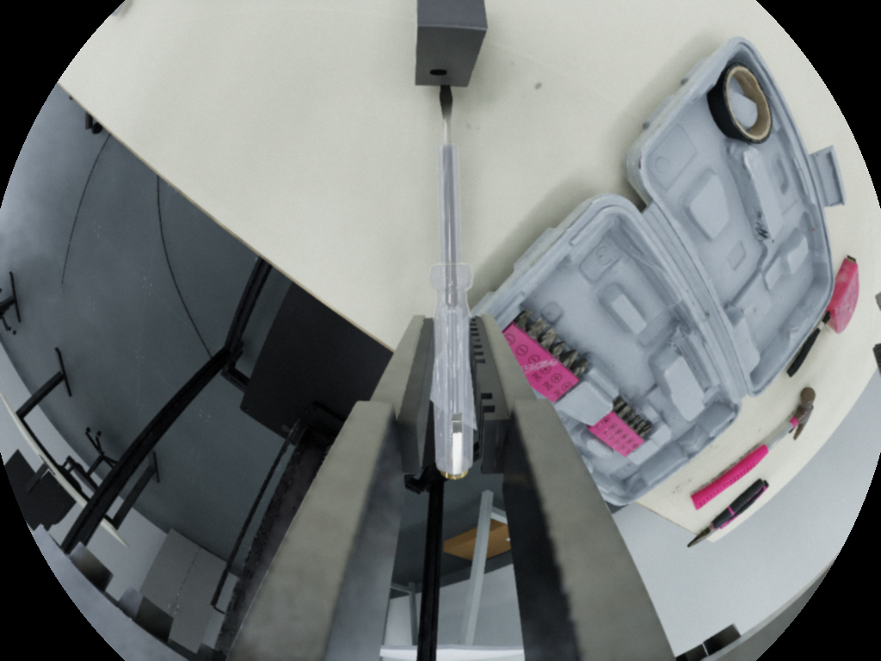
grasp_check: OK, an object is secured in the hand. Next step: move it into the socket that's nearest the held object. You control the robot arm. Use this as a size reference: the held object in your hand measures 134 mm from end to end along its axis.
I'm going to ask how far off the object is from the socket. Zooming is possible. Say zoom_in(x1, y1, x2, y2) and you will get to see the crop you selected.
zoom_in(350, 40, 490, 180)
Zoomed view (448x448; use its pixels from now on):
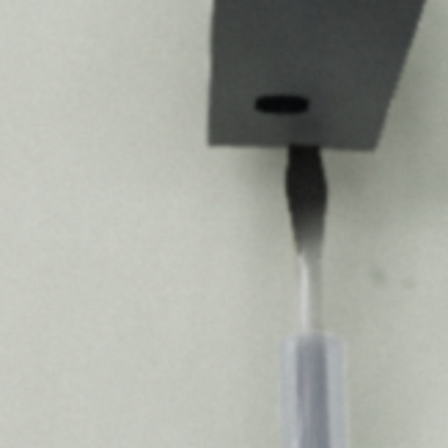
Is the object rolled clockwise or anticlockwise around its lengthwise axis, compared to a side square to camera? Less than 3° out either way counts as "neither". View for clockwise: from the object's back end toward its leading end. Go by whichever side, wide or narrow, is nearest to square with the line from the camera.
Clockwise
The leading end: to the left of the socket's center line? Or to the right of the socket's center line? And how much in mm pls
Right, 2.0 mm
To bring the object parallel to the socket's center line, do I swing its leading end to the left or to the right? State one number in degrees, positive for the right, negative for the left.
0
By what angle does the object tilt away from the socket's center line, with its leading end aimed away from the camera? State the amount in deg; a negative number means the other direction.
-2
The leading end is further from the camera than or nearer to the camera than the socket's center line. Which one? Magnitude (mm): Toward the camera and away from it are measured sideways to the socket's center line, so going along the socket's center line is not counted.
Further, 6.8 mm
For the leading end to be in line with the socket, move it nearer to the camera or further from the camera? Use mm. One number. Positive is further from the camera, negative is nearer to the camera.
-6.8
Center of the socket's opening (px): [282, 104]
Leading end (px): [303, 146]
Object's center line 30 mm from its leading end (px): [313, 407]
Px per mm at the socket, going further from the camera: 5.6
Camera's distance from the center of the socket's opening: 10.6 cm
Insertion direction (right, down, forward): [-0.02, -0.98, -0.18]
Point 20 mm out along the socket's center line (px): [285, 274]
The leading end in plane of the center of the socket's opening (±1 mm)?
Yes
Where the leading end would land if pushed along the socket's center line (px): [303, 140]
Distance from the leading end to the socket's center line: 7.1 mm
